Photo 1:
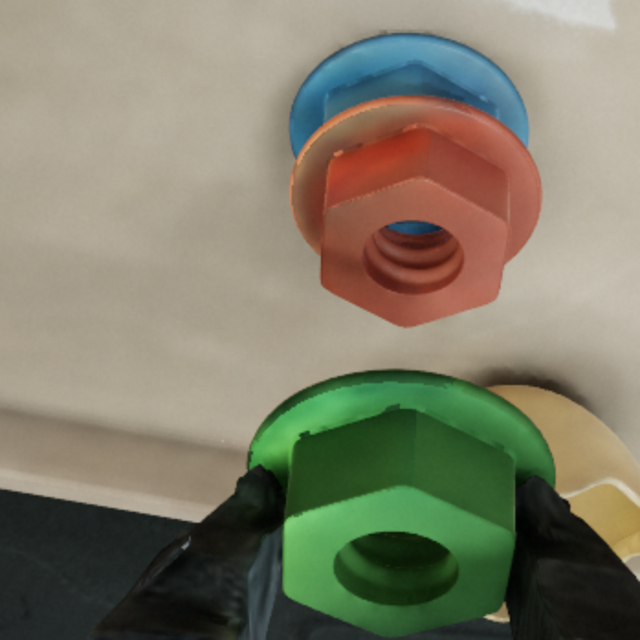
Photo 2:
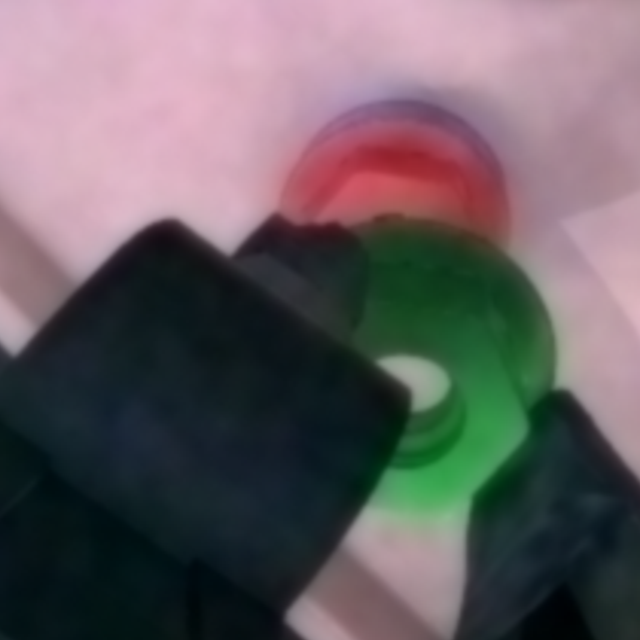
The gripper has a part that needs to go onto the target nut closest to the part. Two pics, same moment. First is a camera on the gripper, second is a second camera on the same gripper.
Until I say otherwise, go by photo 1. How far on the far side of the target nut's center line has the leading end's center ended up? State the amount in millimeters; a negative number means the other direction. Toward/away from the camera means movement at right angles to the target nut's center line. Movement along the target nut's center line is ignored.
+2.1
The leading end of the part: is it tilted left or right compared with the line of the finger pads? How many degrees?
0°
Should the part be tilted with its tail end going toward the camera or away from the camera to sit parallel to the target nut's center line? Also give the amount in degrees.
away, 1°
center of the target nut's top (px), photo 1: (412, 259)
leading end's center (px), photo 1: (401, 469)
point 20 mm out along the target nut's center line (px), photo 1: (407, 375)
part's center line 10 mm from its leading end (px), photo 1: (397, 544)
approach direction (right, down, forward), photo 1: [0.04, -0.65, 0.76]
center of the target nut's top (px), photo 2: (393, 258)
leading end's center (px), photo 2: (403, 354)
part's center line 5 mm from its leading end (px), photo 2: (403, 375)
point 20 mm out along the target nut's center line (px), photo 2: (391, 321)
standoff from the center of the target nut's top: 32.3 mm
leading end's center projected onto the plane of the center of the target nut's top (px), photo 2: (404, 248)
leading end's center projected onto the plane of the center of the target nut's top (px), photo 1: (409, 271)
